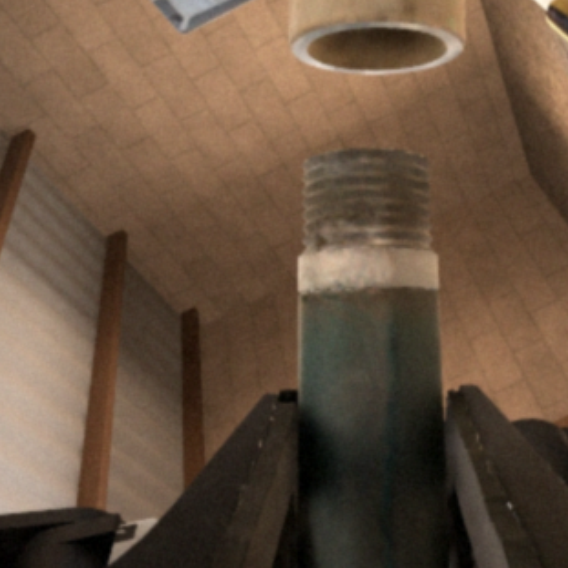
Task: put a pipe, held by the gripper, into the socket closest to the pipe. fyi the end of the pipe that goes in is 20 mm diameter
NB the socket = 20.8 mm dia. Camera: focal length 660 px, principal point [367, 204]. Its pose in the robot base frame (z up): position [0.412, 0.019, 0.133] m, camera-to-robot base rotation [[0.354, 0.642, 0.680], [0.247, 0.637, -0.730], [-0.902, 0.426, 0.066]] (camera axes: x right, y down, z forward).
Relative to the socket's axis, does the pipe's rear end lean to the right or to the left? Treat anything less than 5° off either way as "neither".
neither
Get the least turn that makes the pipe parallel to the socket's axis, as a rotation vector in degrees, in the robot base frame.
[3, 1, -6]
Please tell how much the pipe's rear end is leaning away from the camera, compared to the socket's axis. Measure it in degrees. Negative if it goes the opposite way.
-7
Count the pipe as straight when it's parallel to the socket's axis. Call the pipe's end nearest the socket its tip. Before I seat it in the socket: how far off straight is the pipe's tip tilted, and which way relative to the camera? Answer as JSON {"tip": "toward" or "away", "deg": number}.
{"tip": "away", "deg": 7}
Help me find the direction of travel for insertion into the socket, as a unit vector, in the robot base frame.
[-0.59, -0.69, -0.41]
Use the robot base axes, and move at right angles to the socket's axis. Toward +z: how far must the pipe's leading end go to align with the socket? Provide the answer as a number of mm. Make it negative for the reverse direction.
-2
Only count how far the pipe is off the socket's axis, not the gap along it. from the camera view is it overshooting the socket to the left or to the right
to the left
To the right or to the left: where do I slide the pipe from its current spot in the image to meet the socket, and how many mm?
To the right, 2 mm
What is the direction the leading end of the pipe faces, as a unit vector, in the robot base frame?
[-0.51, -0.77, -0.39]
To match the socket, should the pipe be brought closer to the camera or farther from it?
Closer
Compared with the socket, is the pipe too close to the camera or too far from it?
Too far
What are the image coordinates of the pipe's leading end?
[366, 164]
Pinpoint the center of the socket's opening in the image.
[376, 51]
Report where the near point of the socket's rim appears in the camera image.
[377, 28]
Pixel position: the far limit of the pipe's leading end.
[366, 179]
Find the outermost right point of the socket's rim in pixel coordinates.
[444, 50]
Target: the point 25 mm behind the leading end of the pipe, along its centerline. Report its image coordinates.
[369, 326]
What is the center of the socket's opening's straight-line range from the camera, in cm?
10.6 cm
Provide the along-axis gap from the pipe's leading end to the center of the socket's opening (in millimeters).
18
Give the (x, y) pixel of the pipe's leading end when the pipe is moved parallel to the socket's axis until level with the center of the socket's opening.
[365, 54]
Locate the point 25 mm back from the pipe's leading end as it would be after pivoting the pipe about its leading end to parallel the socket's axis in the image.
[367, 325]
